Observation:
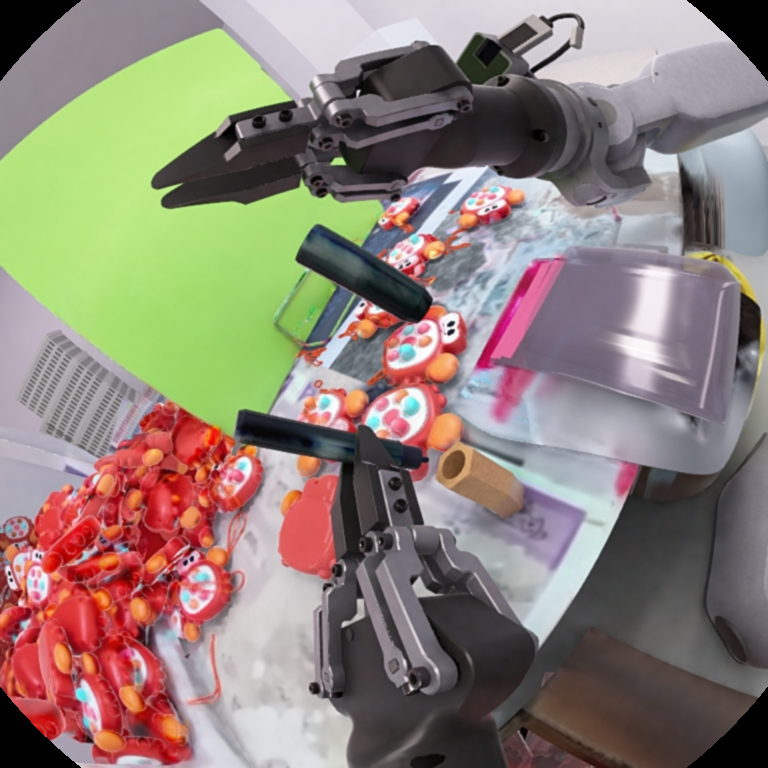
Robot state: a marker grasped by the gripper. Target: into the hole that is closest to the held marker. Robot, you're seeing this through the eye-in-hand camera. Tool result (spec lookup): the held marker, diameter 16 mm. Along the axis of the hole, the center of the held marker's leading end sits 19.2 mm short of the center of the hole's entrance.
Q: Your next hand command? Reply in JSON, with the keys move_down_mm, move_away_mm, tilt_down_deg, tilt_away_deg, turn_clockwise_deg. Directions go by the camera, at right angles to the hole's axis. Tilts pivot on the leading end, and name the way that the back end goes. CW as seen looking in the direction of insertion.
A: {"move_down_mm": -4.5, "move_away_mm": 2.7, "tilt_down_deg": -16, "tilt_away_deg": 2, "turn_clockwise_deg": 0}
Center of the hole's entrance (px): (453, 464)
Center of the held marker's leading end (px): (428, 460)
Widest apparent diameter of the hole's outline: 32 px
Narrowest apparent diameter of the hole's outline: 20 px
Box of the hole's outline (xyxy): [442, 450, 465, 479]
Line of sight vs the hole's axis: 50 degrees
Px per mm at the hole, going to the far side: 1.1
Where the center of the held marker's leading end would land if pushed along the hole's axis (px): (452, 472)
